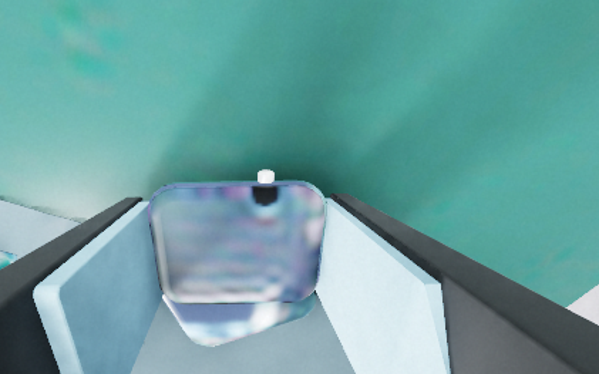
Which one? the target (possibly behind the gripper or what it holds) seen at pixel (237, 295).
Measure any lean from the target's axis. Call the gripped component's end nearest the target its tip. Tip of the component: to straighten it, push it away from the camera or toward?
Toward

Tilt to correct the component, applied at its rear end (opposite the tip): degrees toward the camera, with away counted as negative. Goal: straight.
-2°

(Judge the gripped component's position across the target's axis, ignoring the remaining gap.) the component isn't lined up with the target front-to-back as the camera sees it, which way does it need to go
back, away from the camera

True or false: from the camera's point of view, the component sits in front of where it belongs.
True
